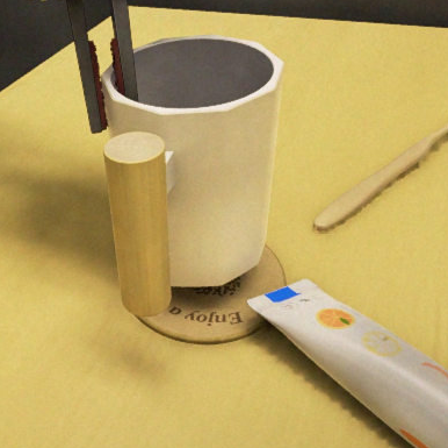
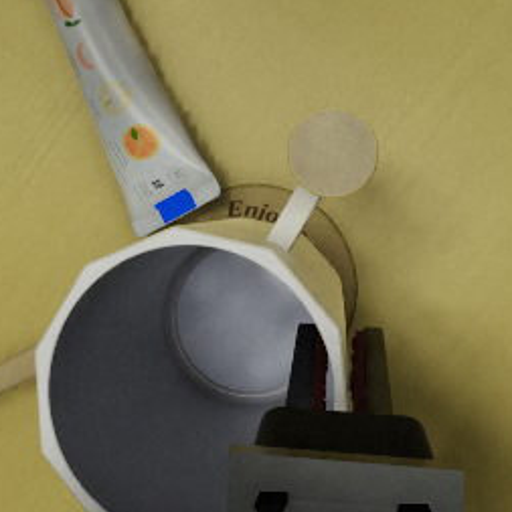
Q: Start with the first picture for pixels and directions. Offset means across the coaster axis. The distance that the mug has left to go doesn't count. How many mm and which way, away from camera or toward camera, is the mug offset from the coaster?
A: 7 mm away from the camera.
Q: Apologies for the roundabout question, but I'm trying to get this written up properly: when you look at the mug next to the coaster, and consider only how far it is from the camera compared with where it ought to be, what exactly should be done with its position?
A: Move it closer to the camera
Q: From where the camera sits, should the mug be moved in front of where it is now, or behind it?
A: in front
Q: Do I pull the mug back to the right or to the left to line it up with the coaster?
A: right
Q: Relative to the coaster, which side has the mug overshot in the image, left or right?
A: Left
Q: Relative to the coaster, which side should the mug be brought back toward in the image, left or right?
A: Right
